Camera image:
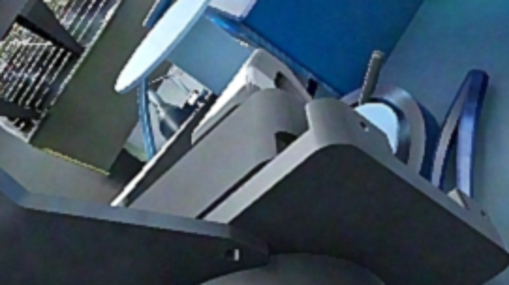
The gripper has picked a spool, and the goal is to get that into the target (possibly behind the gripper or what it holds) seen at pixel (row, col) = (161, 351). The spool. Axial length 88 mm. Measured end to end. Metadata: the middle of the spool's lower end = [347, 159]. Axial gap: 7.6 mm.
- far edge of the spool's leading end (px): [320, 143]
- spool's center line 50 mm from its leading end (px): [256, 89]
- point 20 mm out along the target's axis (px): [320, 142]
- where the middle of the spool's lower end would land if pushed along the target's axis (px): [358, 166]
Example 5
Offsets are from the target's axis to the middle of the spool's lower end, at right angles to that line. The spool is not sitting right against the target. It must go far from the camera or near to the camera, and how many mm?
Far from the camera, by 5.8 mm.
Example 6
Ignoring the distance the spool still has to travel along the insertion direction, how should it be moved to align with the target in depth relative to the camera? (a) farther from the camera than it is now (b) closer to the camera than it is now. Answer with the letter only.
a
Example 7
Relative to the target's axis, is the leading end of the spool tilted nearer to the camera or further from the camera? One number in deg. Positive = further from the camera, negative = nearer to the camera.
-9
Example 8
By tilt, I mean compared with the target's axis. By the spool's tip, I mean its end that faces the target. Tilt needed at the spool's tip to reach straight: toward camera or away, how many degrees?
Away, 9°
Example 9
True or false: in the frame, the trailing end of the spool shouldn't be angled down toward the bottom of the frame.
False
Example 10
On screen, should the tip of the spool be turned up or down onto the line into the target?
up
